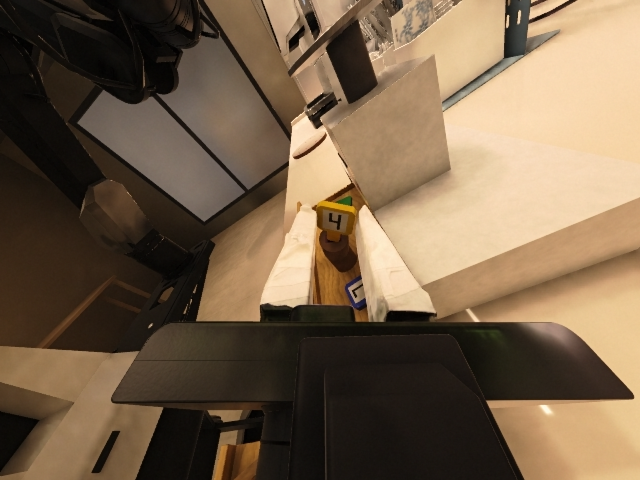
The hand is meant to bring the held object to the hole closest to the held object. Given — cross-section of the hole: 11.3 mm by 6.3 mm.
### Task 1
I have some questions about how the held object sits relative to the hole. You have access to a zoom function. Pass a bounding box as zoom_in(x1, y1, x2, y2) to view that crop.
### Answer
zoom_in(290, 190, 390, 290)
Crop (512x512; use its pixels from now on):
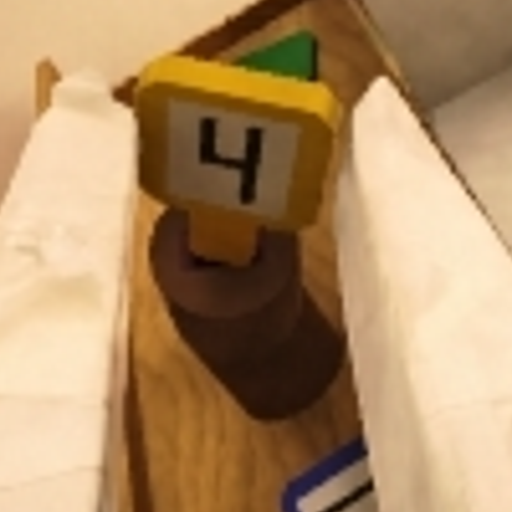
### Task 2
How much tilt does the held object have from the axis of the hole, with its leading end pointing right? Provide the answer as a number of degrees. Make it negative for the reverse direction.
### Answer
-10
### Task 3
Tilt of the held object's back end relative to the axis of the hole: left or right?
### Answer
right
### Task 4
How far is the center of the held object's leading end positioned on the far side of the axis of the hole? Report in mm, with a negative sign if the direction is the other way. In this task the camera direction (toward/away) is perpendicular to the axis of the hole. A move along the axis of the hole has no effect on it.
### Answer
-2.2
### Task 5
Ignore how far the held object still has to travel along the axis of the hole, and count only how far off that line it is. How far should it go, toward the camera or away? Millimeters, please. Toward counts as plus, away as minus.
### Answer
-2.2 mm
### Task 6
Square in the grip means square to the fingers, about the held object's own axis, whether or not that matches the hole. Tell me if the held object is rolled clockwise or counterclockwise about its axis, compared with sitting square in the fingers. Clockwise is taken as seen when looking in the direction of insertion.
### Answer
clockwise
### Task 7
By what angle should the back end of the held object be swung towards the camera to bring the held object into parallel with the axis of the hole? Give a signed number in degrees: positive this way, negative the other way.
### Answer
9
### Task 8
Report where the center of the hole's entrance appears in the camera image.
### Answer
(222, 246)
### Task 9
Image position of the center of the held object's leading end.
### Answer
(221, 254)
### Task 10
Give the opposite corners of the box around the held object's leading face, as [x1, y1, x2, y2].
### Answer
[190, 237, 252, 271]
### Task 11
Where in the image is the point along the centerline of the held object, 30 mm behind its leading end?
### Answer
(234, 129)
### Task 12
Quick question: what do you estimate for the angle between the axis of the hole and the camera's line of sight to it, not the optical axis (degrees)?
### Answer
23°
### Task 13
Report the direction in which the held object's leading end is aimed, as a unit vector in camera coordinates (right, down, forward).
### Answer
[0.00, 0.55, 0.84]
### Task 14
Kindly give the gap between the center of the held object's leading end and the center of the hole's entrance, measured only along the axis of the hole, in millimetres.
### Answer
2.2 mm
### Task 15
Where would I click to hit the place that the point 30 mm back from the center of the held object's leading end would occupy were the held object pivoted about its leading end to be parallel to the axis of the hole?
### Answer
(201, 166)
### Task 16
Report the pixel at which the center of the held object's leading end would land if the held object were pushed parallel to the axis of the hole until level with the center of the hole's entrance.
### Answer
(222, 259)
